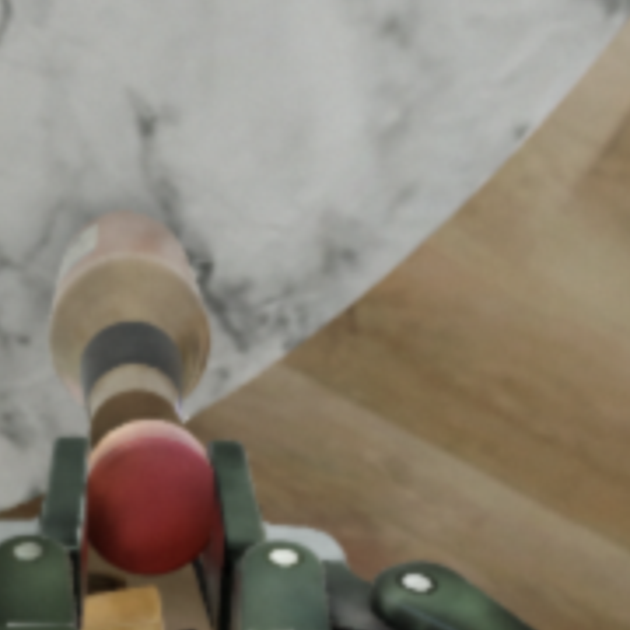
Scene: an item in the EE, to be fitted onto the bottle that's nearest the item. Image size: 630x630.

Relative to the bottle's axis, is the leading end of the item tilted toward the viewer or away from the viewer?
away

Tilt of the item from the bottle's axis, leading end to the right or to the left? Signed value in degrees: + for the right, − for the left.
-1.4

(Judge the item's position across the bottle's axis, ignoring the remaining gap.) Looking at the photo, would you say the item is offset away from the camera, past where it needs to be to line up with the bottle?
No

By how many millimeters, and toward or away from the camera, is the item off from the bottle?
2.5 mm toward the camera.

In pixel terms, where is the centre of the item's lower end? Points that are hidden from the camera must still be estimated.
(148, 484)

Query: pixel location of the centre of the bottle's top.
(136, 434)

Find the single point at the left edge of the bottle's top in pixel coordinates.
(88, 438)

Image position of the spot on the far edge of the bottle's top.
(139, 478)

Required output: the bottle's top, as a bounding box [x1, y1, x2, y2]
[89, 389, 183, 477]

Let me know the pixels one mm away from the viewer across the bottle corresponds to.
4.2

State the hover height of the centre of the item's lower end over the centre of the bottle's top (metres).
0.0344

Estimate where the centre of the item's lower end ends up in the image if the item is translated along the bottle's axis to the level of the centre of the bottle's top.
(142, 423)
